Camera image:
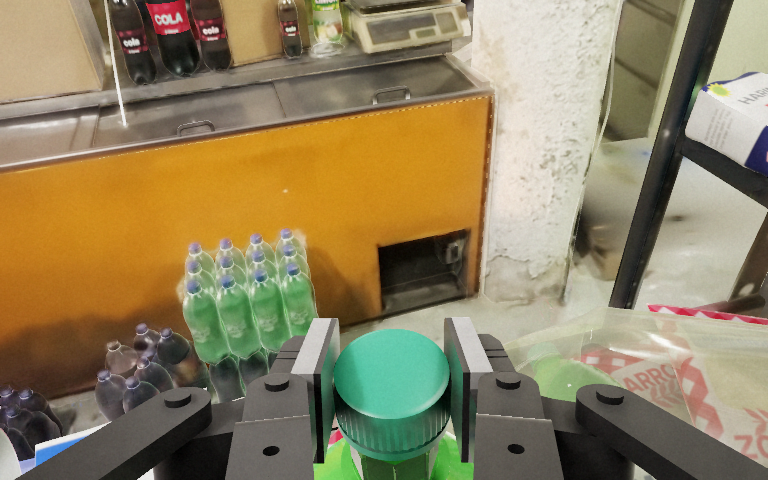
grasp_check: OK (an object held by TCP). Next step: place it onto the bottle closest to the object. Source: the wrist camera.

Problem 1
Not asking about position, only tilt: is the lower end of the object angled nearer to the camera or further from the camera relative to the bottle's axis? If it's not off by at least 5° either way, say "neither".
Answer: neither

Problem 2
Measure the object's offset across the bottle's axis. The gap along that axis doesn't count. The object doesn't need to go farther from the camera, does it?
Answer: Yes, it does.

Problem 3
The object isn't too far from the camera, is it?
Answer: No, it isn't.

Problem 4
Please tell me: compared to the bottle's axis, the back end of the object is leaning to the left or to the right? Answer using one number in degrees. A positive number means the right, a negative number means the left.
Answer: 0
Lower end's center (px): (393, 408)
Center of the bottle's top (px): (393, 427)
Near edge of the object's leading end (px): (397, 461)
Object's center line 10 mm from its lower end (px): (392, 384)
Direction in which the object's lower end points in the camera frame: [0.05, 0.81, 0.58]
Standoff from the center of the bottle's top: 10.6 mm
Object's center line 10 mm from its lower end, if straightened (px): (392, 384)
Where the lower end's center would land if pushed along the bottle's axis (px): (395, 432)
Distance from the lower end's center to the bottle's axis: 1.6 mm
